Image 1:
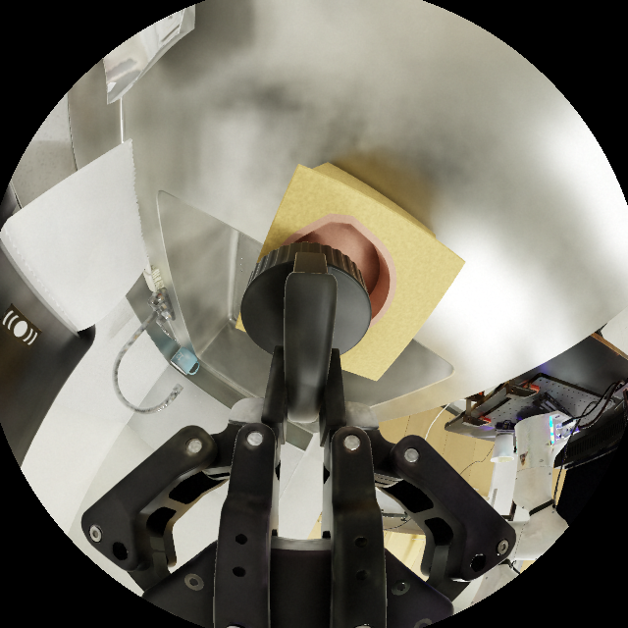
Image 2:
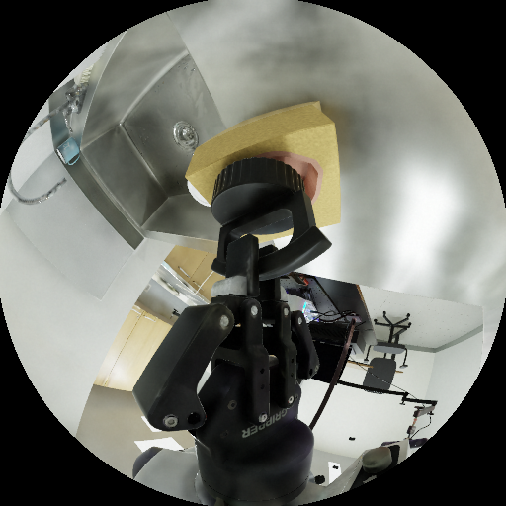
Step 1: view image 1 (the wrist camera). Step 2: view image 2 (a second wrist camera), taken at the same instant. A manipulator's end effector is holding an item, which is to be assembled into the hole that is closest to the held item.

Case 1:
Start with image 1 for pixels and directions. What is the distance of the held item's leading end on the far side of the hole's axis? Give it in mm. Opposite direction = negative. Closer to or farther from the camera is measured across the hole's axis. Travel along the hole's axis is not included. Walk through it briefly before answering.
Image 1: leading end at x=306, y=296, hole at x=333, y=286
Image 2: leading end at x=259, y=191, hole at x=275, y=192
Let g be the gap along the axis, d the offset away from image 1's camera, and s the offset to the right in image 1
s ≈ -15.6 mm
In image 1 it looks 4.5 mm out along the axis: 0.39 g + 0.91 d + 0.13 s = 4.5
In image 2 it looks -3.3 mm out along the axis: 0.68 g + 0.4 d + 0.62 s = -3.3
Solving: g = 6.9 mm, d = 4.2 mm
Answer: 4.2
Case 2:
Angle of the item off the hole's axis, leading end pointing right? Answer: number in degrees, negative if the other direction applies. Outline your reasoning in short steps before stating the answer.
Leading end at x=306, y=296
50 mm back along its center line: x=304, y=366
If it were straight, that would be at x=297, y=352
The difference has a component of 6.2 px right
At about 2.46 px/mm, that's 6.2 / 2.46 = 2.5 mm
Its tail end leans asin(2.5 / 50) = 3° that way, so its leading end points left
Answer: -3
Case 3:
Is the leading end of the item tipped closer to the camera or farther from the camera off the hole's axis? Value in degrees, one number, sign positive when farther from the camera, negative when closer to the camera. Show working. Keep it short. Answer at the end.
If it were straight, the item would be seen about 26° from end-on
It's seen about 35° from end-on
Its tail end leans 35 - 26 = 9° farther from the camera, so its leading end points closer to the camera
Answer: -9
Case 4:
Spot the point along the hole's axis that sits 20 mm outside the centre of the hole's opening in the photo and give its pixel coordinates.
x=334, y=301
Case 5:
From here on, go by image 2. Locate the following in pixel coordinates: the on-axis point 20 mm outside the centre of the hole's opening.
x=279, y=210
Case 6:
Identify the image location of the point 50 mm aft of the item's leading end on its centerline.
x=258, y=252
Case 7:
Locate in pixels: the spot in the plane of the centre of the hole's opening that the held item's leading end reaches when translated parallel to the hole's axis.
x=259, y=185
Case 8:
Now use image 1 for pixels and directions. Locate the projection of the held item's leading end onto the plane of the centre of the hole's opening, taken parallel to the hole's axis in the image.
x=307, y=292
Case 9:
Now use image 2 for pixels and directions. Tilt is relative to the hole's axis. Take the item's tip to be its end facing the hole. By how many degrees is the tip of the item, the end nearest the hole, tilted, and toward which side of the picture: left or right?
6° to the right
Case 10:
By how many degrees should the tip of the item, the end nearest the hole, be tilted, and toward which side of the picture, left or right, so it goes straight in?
6° to the left
